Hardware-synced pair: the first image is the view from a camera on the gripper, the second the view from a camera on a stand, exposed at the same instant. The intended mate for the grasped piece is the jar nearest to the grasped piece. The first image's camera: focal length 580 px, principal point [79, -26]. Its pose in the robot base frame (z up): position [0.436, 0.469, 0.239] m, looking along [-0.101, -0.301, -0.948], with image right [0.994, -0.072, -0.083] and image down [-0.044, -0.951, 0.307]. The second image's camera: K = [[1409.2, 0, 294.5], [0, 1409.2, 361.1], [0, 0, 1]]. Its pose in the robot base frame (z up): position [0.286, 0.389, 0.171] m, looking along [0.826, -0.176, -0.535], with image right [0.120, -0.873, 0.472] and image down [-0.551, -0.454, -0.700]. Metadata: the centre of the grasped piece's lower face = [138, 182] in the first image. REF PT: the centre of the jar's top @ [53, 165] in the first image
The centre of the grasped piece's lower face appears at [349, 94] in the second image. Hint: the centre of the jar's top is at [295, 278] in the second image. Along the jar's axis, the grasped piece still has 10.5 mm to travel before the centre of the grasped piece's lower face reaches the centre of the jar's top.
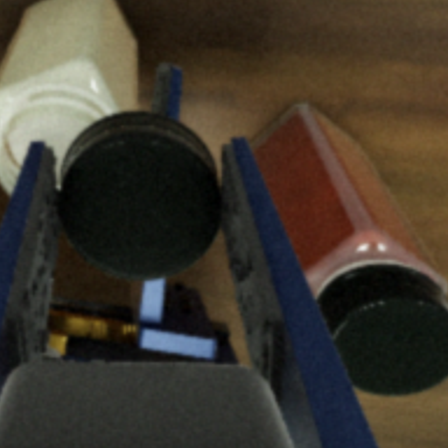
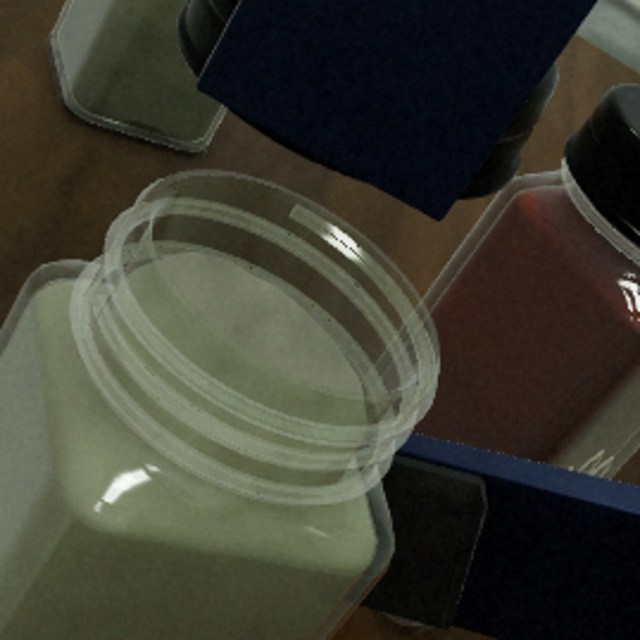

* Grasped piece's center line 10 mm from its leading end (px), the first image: [139, 205]
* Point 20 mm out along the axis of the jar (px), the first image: [43, 214]
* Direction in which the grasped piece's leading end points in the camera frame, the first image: [0.08, -0.19, 0.98]
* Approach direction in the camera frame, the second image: [-0.47, 0.70, 0.54]
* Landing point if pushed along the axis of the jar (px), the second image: [304, 166]
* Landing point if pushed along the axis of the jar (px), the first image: [137, 158]

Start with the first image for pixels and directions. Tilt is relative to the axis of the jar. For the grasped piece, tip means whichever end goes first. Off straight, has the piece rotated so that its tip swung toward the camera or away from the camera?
Away from the camera

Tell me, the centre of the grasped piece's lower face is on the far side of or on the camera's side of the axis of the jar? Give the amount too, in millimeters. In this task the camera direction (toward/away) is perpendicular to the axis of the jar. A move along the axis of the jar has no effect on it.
Camera's side, 5.4 mm

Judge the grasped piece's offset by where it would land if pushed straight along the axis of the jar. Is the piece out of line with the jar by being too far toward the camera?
Yes
